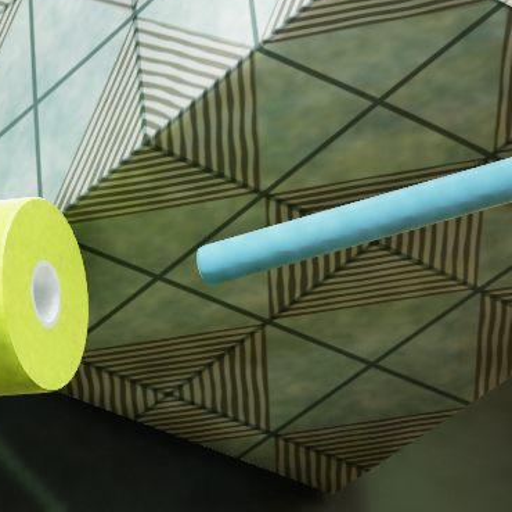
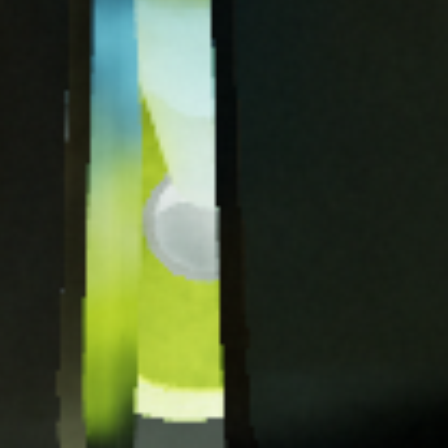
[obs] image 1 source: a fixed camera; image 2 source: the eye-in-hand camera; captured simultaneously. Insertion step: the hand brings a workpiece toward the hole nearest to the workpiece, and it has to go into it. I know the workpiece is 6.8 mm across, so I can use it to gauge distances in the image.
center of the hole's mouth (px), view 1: (46, 293)
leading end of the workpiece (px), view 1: (201, 267)
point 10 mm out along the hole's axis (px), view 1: (99, 289)
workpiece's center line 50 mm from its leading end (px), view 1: (491, 185)
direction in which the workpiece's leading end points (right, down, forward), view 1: [-0.89, 0.27, 0.36]
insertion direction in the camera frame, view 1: [-0.88, 0.10, 0.46]
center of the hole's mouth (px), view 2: (203, 222)
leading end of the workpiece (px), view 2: (210, 169)
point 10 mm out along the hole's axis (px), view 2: (215, 198)
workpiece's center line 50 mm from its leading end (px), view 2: (203, 107)
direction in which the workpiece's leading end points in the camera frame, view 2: [-0.02, -0.01, 1.00]
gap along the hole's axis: 28 mm
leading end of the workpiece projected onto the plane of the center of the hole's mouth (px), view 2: (178, 239)
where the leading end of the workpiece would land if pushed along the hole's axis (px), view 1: (50, 281)
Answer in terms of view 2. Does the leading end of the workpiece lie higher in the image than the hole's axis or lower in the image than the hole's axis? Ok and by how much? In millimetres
lower, 2 mm
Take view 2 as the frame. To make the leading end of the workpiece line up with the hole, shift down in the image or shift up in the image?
up
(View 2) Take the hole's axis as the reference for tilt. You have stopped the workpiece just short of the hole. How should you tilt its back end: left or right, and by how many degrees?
Right, 7°
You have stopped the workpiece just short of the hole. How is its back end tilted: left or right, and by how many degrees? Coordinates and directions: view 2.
Left, 7°
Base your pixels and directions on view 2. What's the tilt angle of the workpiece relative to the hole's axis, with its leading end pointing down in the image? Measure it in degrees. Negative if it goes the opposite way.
-9
